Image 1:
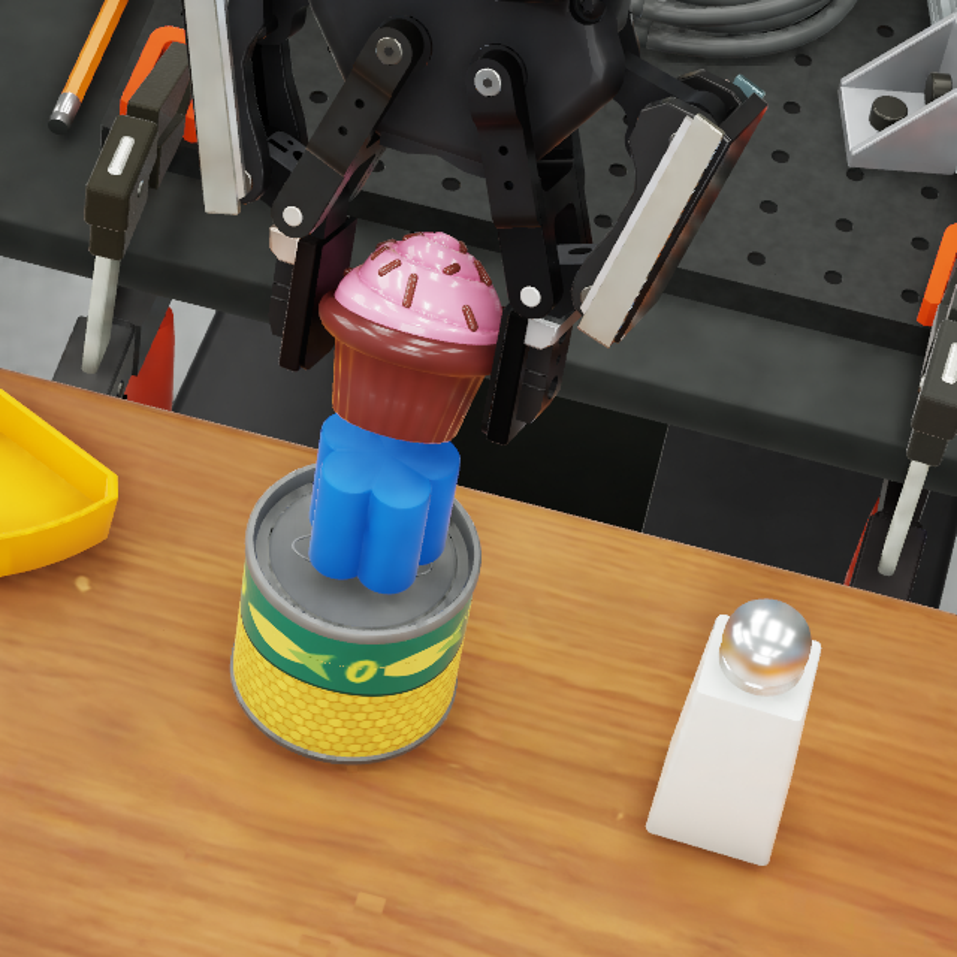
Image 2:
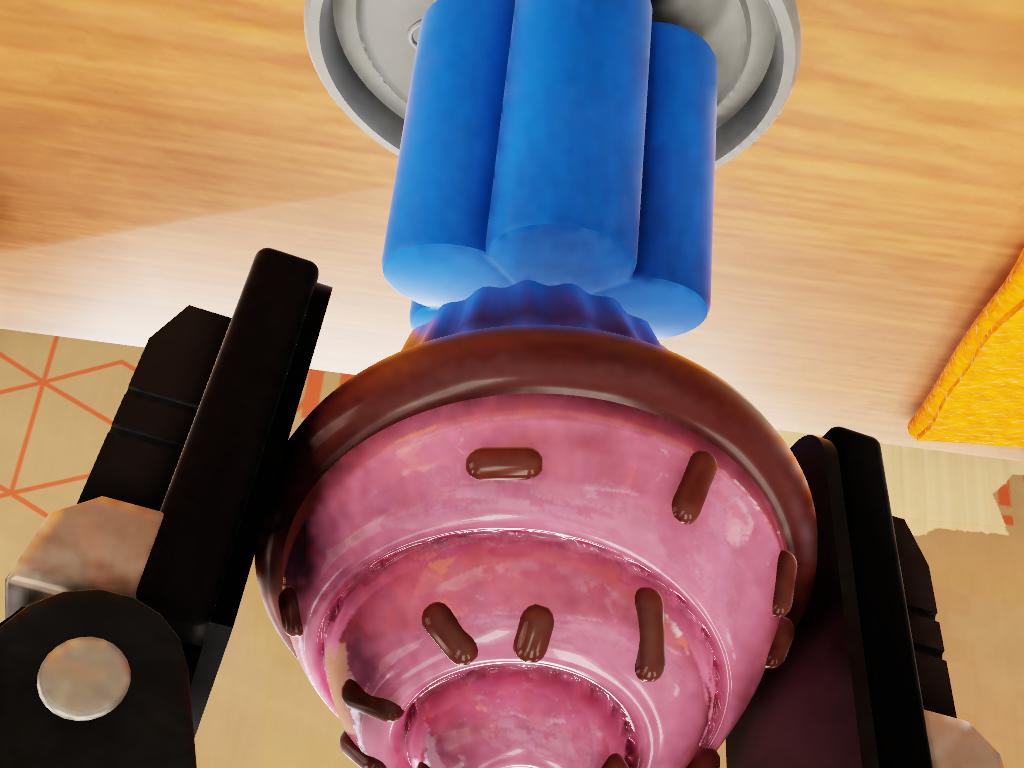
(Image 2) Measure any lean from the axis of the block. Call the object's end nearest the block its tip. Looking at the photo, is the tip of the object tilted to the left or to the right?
To the left.

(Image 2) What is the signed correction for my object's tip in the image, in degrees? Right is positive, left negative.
4°

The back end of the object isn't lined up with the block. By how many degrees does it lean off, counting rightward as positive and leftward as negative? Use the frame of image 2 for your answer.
+4°

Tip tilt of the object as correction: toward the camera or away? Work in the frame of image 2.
As correction, the tip should be tilted 32° toward the camera.

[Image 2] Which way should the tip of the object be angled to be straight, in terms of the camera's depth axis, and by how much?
Toward the camera, 32°

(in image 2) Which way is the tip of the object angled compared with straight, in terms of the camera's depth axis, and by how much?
Away from the camera, 32°
